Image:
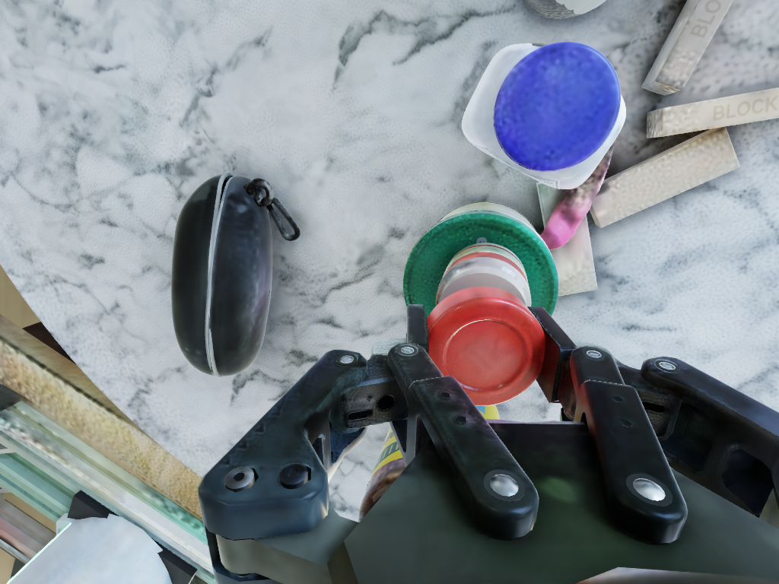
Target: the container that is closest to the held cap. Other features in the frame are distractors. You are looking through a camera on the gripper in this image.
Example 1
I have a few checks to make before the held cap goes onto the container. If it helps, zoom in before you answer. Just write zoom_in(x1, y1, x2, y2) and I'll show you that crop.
zoom_in(350, 220, 550, 420)
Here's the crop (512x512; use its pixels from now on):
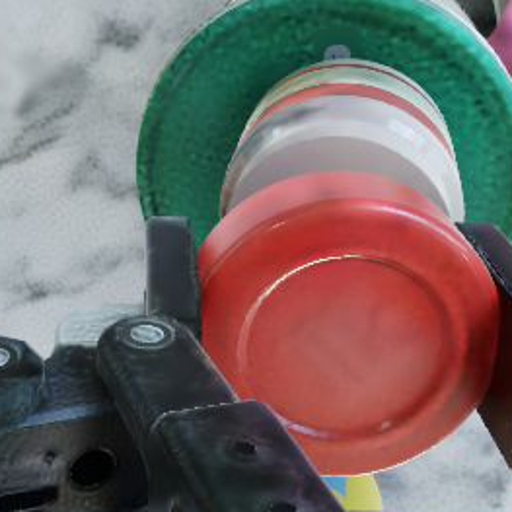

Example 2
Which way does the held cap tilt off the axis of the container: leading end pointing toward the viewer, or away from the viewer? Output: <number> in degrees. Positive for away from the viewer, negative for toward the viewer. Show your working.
Leading end at [328, 305]
10 mm back along its center line: [340, 337]
If it were straight, that would be at [325, 334]
The difference has a component of 2.0 px away from the viewer
At about 6.33 px/mm, that's 2.0 / 6.33 = 0.3 mm
Its back end leans asin(0.3 / 10) = 2° that way, so its leading end points toward the viewer
Final answer: -2
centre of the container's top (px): [335, 245]
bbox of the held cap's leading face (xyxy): [184, 170, 475, 427]
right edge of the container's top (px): [455, 258]
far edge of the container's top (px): [325, 347]

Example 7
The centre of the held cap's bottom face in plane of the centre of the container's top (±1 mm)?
no
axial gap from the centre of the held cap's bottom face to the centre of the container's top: 25.8 mm
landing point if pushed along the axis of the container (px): [334, 243]
